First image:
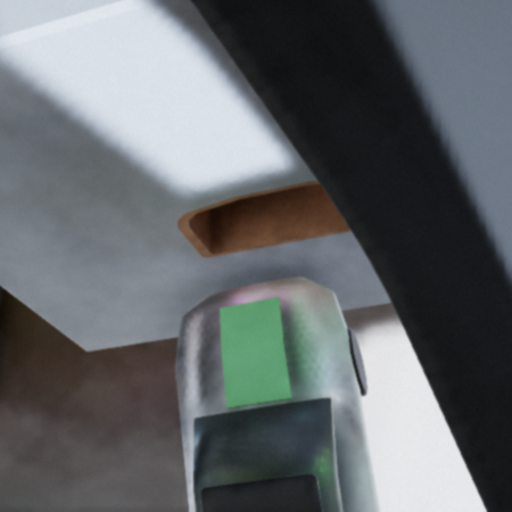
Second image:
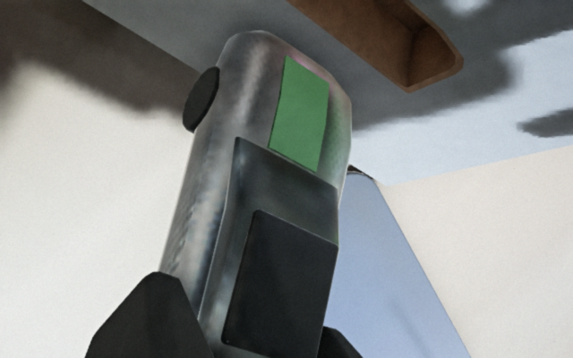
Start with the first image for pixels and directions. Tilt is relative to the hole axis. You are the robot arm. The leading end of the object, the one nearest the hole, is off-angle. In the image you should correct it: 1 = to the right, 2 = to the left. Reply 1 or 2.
1
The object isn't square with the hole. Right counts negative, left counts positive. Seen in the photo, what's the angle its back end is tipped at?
-2°
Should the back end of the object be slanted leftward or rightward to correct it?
It should be slanted leftward.
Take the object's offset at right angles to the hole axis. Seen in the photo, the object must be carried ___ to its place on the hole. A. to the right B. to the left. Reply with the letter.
A
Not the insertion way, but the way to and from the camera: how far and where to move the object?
11.0 mm closer to the camera
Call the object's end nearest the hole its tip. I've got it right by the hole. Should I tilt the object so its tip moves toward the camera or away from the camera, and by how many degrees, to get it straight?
Tip away from the camera, 3°
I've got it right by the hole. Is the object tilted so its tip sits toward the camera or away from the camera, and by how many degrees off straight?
Tip toward the camera, 3°
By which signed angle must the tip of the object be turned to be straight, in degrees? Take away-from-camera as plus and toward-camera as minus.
+3°
